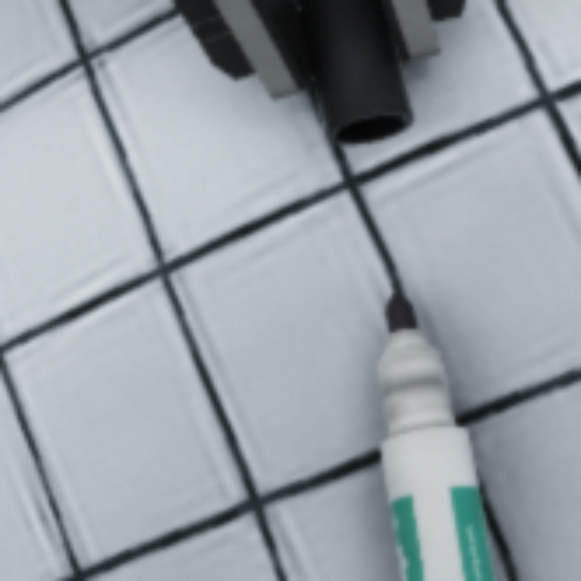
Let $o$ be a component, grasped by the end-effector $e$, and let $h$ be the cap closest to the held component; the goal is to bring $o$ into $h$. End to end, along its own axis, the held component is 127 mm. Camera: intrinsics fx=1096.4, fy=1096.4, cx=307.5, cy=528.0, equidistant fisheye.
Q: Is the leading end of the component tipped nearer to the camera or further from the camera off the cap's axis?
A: further
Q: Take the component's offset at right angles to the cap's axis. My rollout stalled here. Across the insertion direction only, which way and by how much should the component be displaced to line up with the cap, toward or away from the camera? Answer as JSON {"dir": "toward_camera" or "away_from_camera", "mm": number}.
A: {"dir": "toward_camera", "mm": 5}
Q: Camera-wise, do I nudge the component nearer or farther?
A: nearer
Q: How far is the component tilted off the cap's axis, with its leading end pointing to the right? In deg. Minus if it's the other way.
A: 1
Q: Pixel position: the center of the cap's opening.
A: (370, 129)
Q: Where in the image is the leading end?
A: (395, 291)
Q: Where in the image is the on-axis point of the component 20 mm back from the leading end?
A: (417, 403)
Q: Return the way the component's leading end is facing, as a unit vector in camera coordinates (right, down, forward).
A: [-0.16, -0.98, 0.13]
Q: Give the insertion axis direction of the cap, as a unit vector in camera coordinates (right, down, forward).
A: [-0.20, -0.98, -0.01]
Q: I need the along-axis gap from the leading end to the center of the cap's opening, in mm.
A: 28
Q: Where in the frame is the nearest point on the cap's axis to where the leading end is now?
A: (406, 284)
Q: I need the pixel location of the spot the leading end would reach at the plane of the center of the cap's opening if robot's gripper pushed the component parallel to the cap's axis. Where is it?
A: (361, 140)
